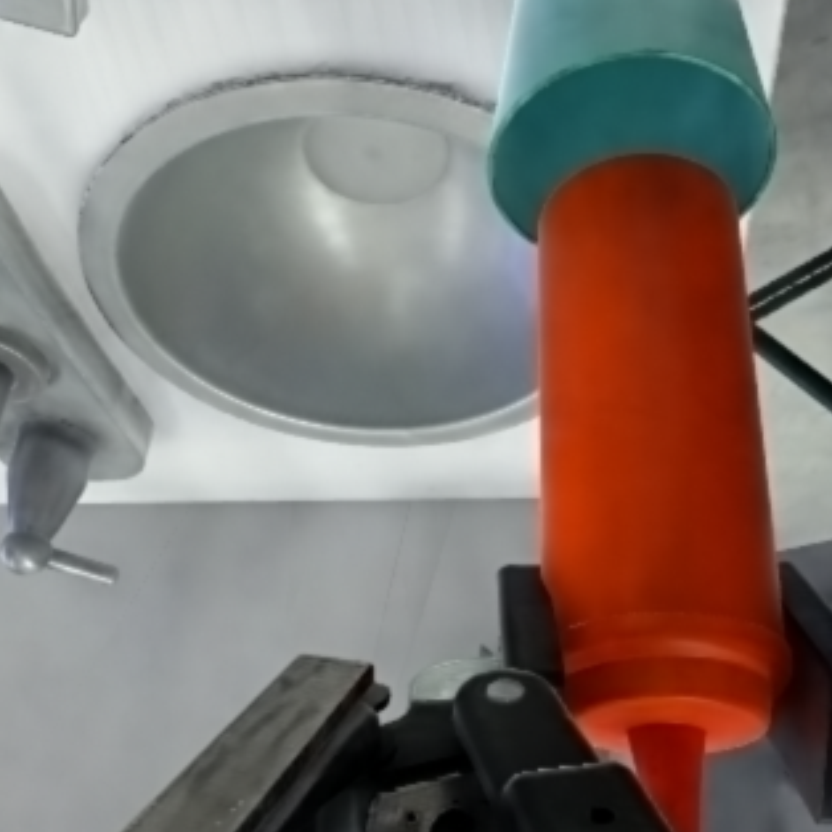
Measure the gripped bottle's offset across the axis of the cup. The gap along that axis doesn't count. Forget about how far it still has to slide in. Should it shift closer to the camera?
Yes
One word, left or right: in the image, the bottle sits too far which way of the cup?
right
